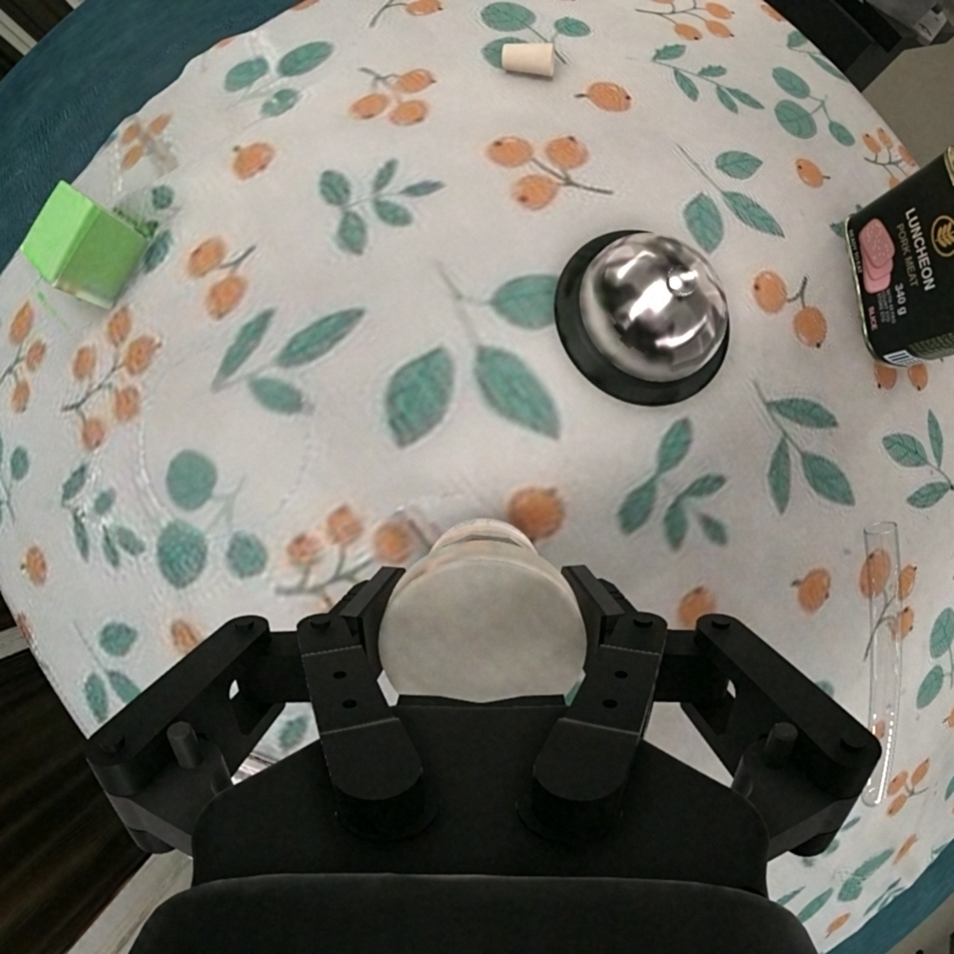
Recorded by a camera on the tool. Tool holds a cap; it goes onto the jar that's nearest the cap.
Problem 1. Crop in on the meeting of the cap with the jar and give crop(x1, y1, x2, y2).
crop(350, 470, 630, 750)
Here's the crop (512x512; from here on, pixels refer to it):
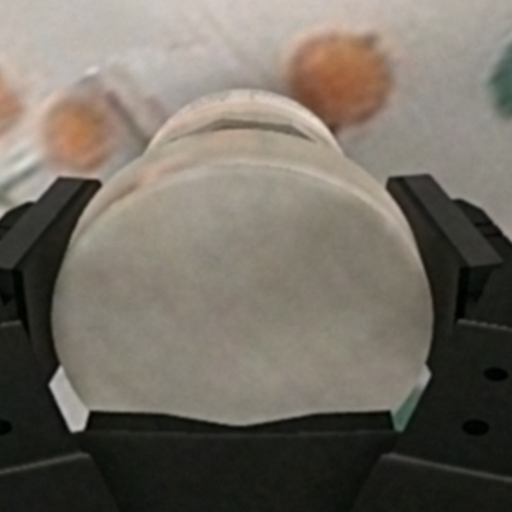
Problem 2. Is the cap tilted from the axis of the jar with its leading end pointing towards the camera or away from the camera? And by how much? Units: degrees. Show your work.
Leading end at [242, 295]
10 mm back along its center line: [242, 329]
If it were straight, that would be at [242, 318]
The difference has a component of 12.0 px away from the camera
At about 6.39 px/mm, that's 12.0 / 6.39 = 1.9 mm
Its back end leans asin(1.9 / 10) = 11° that way, so its leading end points towards the camera
Final answer: towards, 11 degrees
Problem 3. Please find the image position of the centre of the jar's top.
[242, 248]
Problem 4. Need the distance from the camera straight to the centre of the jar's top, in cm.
16.5 cm
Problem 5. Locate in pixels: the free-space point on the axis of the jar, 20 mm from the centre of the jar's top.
[242, 282]
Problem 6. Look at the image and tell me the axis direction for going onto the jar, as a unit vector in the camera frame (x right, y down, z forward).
[0.02, -0.02, 1.00]
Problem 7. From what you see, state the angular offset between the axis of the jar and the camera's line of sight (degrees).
16 degrees
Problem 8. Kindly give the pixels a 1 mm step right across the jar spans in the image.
5.5
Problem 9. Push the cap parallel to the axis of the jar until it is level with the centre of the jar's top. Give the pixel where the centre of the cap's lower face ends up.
[243, 247]
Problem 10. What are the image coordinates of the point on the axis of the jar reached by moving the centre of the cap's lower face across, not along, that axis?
[241, 296]
